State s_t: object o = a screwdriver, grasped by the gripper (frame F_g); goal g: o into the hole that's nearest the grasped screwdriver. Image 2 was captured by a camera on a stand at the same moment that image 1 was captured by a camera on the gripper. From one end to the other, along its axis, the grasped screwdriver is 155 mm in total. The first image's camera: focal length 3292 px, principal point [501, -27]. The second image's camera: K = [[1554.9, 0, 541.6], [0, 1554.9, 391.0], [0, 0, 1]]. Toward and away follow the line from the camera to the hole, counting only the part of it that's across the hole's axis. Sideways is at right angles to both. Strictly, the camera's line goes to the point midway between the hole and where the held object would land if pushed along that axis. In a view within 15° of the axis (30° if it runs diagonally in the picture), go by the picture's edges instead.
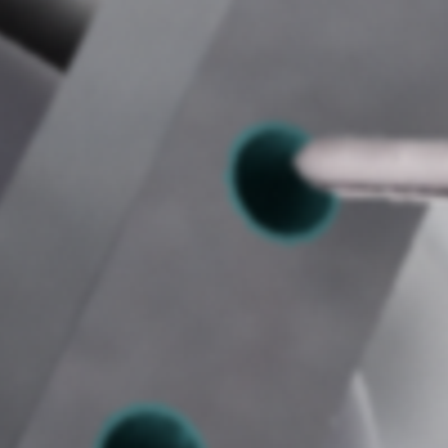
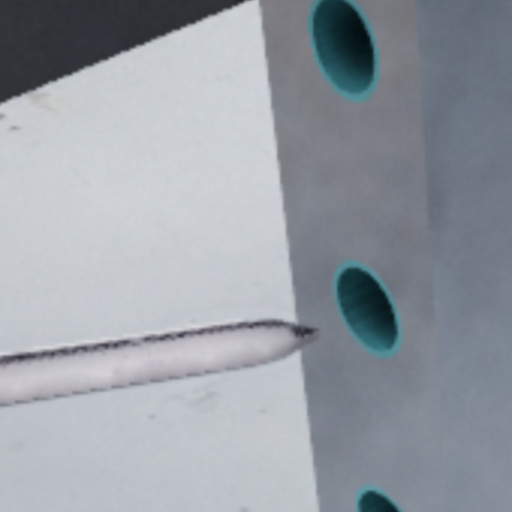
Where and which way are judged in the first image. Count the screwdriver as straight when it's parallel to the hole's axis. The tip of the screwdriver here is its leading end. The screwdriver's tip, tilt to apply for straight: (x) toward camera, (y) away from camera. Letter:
x

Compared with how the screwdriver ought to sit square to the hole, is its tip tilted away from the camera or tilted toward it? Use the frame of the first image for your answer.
Away from the camera

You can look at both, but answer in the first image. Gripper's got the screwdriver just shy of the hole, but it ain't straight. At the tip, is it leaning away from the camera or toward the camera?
Away

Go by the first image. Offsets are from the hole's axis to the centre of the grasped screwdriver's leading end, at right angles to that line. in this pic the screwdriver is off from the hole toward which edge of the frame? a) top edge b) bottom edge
a

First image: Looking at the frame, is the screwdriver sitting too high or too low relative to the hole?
Too high

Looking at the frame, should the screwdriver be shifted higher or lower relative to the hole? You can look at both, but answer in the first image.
Lower

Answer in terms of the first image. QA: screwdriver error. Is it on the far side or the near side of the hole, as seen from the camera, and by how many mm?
Near side, 2.1 mm

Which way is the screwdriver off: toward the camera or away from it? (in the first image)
Toward the camera, 2.1 mm.

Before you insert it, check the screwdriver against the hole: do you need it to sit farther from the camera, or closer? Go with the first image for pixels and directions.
Farther

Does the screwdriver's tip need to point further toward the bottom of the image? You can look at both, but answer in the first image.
Yes
